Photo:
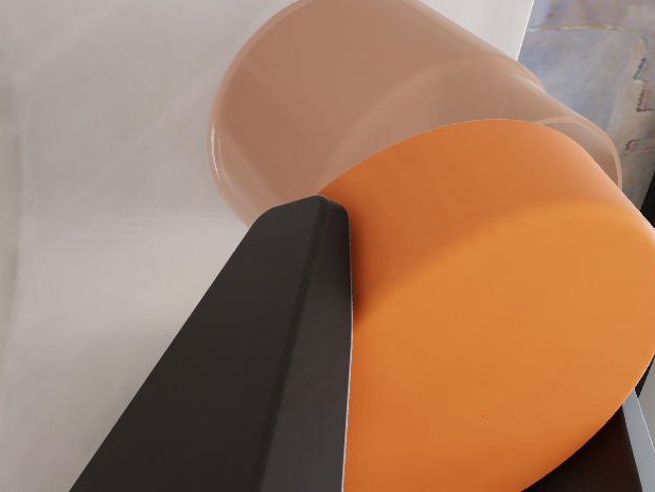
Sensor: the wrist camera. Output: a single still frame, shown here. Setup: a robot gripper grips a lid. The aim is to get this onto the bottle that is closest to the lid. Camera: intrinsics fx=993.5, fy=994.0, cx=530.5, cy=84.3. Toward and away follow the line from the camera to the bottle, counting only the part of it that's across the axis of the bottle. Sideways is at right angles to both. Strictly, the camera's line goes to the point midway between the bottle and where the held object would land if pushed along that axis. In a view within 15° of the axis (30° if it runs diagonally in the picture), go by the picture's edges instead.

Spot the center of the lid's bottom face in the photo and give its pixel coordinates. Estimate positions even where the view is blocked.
(434, 290)
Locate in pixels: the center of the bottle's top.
(513, 255)
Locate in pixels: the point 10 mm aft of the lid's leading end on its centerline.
(467, 341)
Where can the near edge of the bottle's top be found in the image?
(441, 187)
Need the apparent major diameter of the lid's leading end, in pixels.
423
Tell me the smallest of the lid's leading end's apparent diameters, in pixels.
262
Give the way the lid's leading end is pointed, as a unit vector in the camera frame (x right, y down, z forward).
[-0.49, -0.52, 0.70]
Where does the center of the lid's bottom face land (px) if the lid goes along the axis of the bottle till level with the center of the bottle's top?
(406, 264)
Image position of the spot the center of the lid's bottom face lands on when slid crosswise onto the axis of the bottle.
(541, 278)
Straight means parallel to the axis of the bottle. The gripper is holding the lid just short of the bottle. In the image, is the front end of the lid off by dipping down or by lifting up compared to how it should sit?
up
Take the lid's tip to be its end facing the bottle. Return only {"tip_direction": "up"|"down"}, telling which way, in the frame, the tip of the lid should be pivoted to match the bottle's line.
{"tip_direction": "down"}
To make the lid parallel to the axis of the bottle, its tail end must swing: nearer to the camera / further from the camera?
Further
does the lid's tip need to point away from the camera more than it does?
no
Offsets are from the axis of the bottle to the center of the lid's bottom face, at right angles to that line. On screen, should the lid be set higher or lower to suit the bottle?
higher
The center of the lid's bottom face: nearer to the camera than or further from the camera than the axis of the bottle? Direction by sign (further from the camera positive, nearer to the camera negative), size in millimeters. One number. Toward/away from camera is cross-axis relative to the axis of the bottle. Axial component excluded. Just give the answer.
-19.4
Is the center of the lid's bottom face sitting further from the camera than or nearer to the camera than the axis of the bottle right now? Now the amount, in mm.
19.4 mm nearer
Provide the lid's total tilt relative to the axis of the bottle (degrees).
12
